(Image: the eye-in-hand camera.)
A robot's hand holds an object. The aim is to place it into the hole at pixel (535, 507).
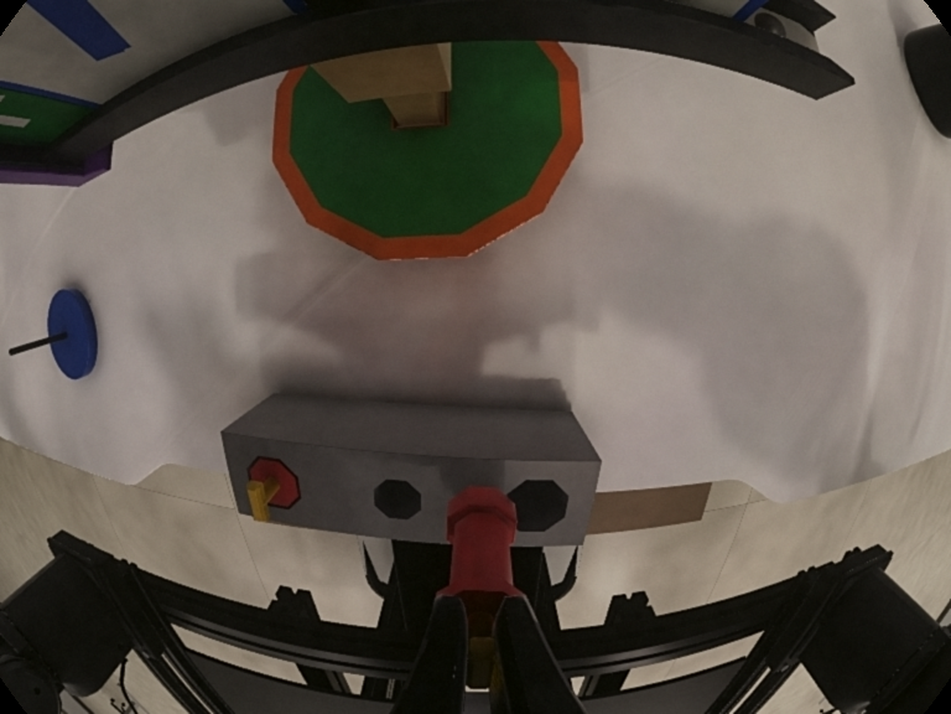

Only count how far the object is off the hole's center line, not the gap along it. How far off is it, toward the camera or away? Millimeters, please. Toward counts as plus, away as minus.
+10.7 mm

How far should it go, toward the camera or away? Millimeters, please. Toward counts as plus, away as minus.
-10.7 mm

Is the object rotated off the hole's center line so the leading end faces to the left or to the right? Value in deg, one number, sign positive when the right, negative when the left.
1
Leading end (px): (480, 511)
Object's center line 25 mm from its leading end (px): (480, 571)
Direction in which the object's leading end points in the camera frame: [0.01, -0.24, 0.97]
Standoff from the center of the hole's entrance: 13.3 mm
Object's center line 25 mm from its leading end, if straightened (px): (481, 570)
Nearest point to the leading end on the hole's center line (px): (541, 531)
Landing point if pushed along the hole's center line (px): (480, 487)
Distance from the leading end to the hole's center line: 20.1 mm
